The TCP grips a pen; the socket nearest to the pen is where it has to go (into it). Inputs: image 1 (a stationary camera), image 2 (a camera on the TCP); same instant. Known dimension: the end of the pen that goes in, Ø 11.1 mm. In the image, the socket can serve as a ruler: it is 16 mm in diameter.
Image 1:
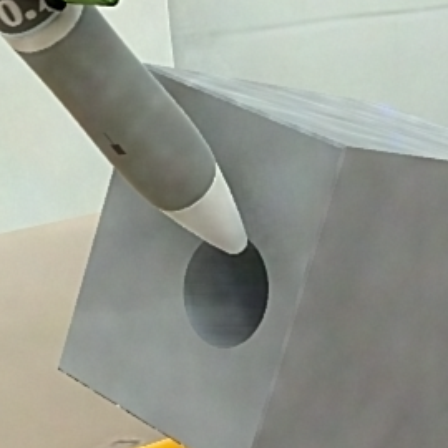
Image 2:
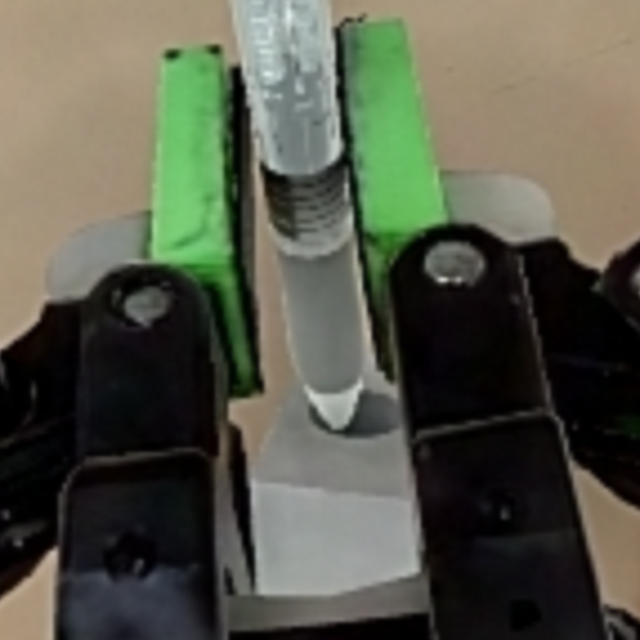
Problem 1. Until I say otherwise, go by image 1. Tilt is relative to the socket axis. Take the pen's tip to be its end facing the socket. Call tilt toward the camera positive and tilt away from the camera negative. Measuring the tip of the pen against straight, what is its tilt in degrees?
-10°

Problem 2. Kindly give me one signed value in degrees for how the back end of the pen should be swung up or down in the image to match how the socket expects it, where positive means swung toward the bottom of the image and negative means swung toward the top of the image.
+29°

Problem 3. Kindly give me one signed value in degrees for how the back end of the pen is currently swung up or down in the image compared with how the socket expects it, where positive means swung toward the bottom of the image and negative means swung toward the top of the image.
-29°

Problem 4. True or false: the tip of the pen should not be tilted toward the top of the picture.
False

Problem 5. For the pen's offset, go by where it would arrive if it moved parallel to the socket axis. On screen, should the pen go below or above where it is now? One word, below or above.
below

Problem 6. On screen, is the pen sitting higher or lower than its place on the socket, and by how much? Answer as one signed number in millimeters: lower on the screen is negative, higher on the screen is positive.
+6 mm

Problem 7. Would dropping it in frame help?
Yes

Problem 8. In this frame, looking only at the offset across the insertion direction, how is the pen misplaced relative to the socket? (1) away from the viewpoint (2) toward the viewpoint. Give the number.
2

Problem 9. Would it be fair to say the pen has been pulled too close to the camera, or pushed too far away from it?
pulled

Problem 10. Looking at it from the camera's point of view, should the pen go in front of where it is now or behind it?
behind
